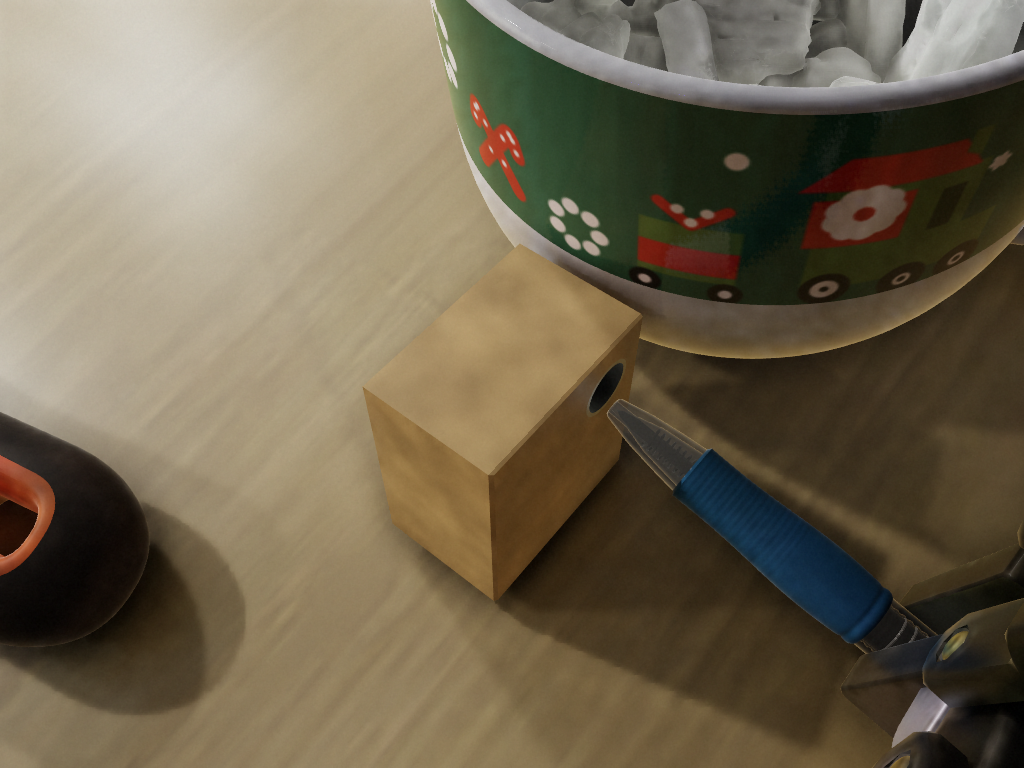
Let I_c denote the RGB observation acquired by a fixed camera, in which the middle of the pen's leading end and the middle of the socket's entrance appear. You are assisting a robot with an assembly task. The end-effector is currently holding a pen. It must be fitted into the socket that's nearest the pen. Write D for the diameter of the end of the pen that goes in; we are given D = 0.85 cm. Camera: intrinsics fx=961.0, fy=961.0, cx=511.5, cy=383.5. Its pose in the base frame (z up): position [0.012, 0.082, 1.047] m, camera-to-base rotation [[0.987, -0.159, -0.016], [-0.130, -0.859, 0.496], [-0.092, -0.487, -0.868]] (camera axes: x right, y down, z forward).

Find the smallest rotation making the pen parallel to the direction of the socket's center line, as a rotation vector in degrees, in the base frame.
[-8, -8, 4]

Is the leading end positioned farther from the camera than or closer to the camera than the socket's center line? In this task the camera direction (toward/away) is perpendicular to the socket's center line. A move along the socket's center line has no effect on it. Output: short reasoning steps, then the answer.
Leading end at (612, 406), socket at (606, 388)
Gap along the axis ≈ 1.7 mm
Pushed straight in, it lands at (604, 401)
Its miss has a component of 5.8 px farther from the camera
Scale that way ≈ 1.68 px/mm
Offset = 5.8 / 1.68 = 3.5 mm
Answer: Farther

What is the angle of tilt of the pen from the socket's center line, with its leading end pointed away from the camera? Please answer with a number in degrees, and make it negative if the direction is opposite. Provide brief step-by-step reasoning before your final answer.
If it were straight, the pen would be seen about 74° from end-on
It's seen about 83° from end-on
Its back end leans 83 - 74 = 9° farther from the camera, so its leading end points closer to the camera
Answer: -9

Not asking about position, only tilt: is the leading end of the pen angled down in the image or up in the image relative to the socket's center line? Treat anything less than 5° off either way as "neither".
Up

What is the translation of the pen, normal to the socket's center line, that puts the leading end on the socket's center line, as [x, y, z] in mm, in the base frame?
[0.4, 0.4, 4.0]

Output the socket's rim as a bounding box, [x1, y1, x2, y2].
[589, 362, 623, 412]

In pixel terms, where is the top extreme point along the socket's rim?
(622, 363)

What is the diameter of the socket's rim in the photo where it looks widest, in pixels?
58

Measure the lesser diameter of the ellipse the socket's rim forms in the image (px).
17

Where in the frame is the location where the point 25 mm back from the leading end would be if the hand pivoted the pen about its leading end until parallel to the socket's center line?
(739, 486)
